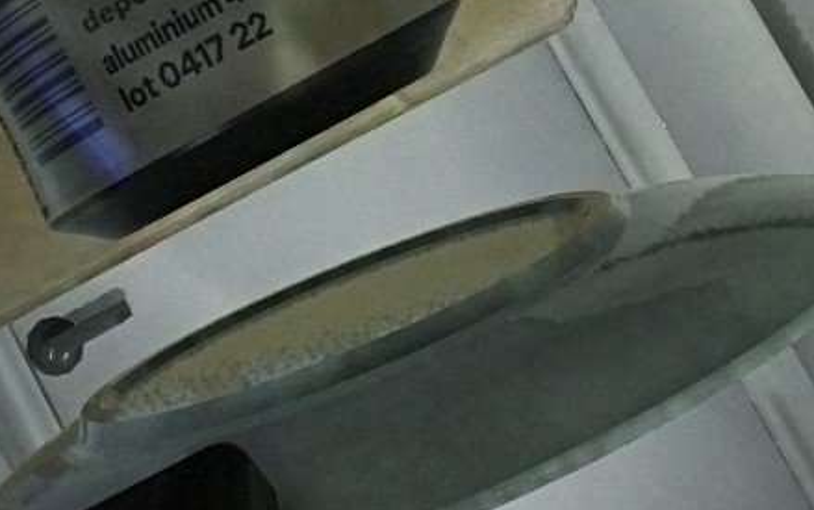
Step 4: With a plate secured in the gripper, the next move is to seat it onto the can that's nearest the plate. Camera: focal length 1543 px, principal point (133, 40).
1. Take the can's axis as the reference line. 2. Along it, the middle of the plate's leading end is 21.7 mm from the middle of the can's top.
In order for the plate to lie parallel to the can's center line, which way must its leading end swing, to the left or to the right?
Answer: Left
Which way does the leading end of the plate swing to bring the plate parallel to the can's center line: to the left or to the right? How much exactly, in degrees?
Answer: Left, 5°
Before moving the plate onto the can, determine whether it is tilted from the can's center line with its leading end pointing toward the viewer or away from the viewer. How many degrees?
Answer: Toward, 2°
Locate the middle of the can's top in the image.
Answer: (266, 160)
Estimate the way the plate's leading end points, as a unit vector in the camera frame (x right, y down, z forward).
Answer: [-0.39, -0.92, 0.06]
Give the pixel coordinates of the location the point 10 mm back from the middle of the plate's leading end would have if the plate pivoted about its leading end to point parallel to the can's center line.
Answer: (375, 365)
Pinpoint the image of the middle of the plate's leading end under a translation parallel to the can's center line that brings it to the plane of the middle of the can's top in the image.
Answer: (264, 161)
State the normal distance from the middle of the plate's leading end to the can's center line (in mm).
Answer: 6 mm
